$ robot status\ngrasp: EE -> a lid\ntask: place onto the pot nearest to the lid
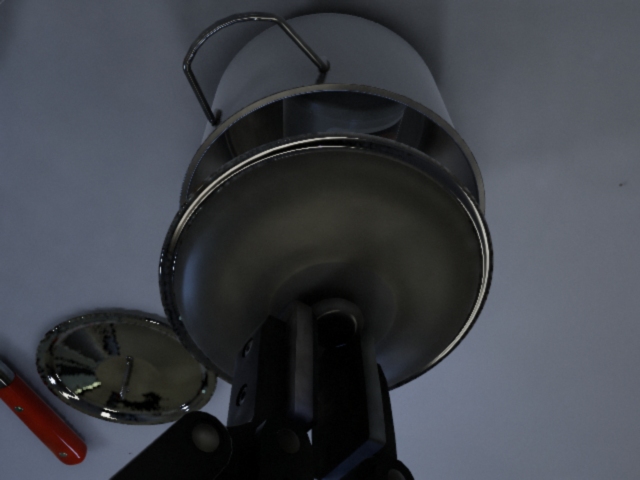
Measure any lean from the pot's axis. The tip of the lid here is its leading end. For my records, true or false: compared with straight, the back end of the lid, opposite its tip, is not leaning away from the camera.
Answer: True
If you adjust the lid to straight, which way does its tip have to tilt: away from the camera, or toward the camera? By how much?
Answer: Toward the camera, 6 degrees
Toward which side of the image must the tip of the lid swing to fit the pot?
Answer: Right
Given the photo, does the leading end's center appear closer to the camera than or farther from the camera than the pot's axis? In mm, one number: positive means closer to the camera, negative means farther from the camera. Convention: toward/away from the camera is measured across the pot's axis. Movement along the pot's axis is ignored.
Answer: -5.7
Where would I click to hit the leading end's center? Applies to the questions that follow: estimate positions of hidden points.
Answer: (328, 287)
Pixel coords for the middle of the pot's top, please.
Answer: (332, 226)
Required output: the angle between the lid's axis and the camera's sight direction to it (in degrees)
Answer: 38°
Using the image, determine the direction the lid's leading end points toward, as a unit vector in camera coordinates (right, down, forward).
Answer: [-0.07, -0.54, 0.84]
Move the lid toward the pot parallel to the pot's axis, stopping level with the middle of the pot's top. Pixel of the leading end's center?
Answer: (326, 241)
